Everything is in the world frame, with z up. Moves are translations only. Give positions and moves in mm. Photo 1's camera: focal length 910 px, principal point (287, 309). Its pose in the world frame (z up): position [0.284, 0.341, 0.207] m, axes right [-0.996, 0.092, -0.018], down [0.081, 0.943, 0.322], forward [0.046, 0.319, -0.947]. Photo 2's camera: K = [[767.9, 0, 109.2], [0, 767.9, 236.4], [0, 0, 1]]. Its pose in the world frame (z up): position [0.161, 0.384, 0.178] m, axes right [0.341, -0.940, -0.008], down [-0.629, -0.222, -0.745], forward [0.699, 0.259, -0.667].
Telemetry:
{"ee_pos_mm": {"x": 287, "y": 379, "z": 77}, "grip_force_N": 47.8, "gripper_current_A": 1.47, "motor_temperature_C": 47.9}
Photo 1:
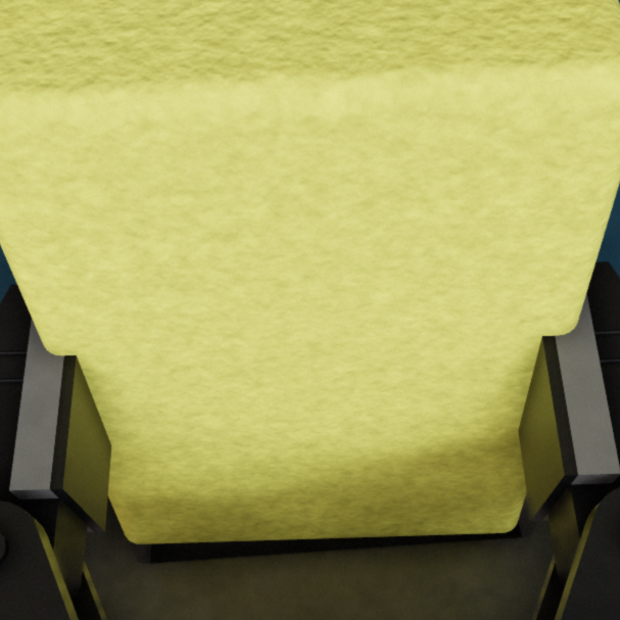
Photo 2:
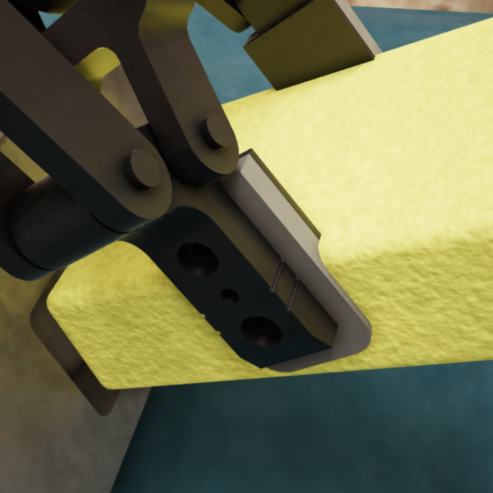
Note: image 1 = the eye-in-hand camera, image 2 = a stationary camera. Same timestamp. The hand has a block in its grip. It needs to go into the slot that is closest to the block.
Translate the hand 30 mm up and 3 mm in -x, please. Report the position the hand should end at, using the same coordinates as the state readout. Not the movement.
{"x": 284, "y": 379, "z": 107}

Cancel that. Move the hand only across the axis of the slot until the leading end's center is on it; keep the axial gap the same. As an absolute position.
{"x": 285, "y": 378, "z": 76}
